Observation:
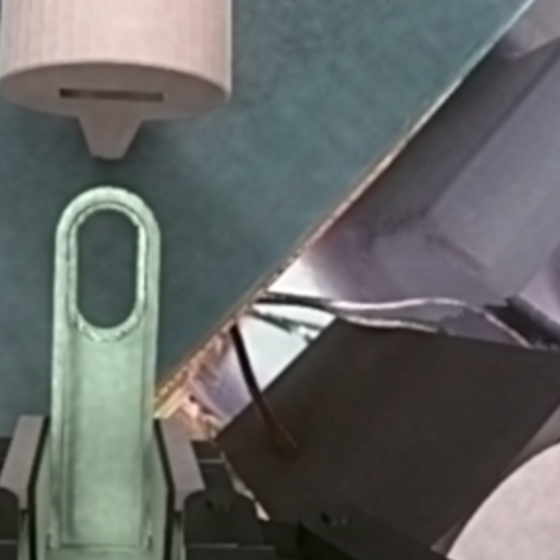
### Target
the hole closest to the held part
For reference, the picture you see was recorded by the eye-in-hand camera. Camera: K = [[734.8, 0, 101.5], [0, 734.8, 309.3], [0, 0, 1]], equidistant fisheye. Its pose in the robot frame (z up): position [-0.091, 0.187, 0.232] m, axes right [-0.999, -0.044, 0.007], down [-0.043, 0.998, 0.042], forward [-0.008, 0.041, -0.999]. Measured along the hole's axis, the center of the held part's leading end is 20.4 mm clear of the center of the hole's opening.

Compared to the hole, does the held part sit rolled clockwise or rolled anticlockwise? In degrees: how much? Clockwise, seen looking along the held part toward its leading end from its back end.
0°
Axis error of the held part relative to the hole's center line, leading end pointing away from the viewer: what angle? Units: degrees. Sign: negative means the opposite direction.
-10
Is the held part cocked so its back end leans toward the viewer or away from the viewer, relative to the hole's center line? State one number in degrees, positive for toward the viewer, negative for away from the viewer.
-10
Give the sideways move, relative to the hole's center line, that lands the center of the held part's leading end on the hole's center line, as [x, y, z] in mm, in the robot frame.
[0.1, 0.0, -6.0]
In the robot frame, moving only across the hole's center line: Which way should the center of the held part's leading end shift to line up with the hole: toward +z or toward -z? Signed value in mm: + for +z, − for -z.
-6
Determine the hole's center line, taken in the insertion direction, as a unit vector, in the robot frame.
[0.00, -1.00, 0.00]
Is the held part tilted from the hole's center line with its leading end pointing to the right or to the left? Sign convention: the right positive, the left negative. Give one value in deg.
-1
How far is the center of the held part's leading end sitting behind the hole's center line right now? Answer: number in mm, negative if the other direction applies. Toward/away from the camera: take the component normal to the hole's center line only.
-6
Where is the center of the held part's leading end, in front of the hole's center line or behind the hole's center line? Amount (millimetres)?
6 mm in front
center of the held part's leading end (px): (109, 187)
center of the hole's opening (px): (112, 95)
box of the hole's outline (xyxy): [58, 88, 167, 102]
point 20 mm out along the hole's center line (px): (108, 189)
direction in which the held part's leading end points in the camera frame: [0.03, -0.98, -0.22]
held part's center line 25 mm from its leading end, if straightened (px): (103, 314)
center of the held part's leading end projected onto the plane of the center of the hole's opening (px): (113, 88)
